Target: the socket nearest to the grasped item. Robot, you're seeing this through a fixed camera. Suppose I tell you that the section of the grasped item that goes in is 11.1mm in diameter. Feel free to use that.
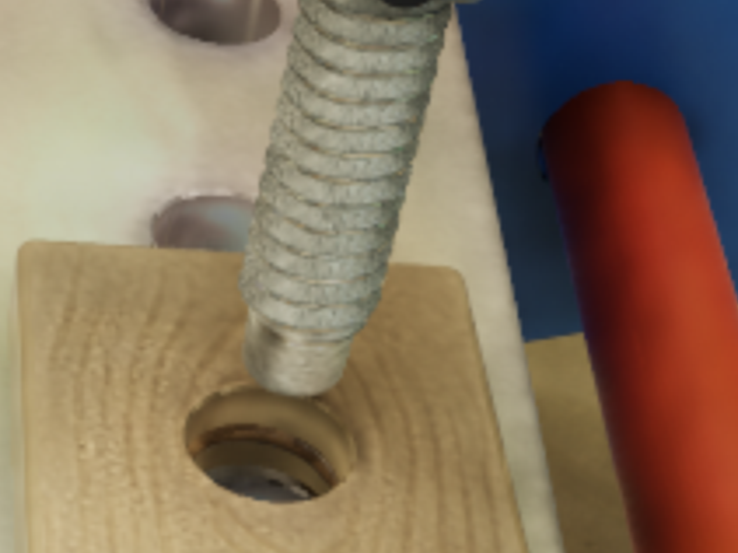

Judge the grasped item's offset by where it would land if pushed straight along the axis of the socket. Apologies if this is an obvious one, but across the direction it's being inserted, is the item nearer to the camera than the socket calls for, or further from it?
further
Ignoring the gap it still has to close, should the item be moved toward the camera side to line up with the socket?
Yes
